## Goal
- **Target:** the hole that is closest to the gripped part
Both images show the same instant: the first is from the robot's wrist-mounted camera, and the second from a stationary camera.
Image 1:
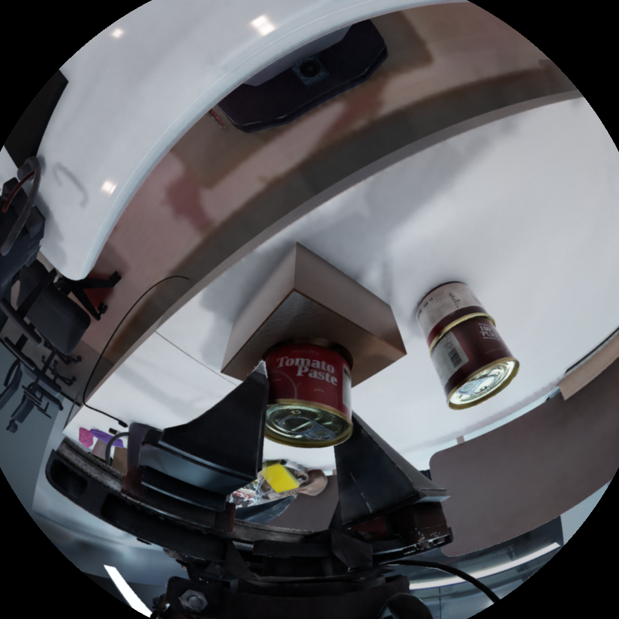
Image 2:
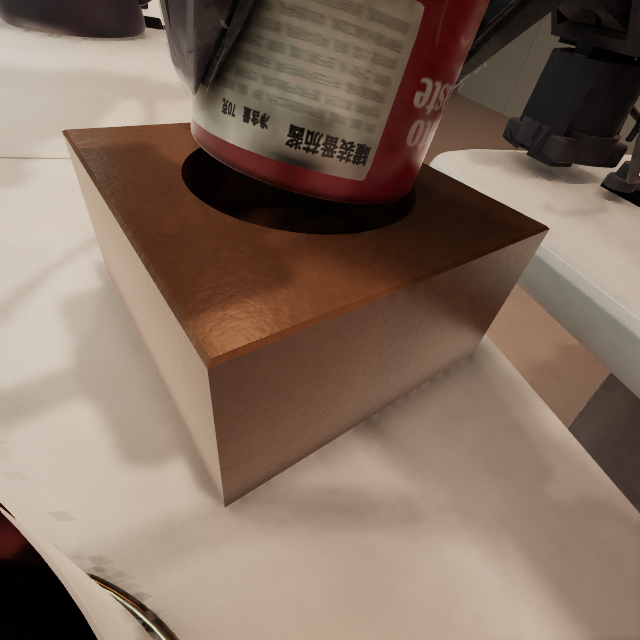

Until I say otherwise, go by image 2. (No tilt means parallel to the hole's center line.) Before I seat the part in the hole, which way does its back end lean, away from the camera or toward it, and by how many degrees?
Away from the camera, by 4.3 degrees.
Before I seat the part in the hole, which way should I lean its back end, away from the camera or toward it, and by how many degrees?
Toward the camera, by 4.3 degrees.
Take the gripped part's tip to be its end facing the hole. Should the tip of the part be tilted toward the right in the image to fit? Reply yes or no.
yes
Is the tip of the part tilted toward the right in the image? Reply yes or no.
no
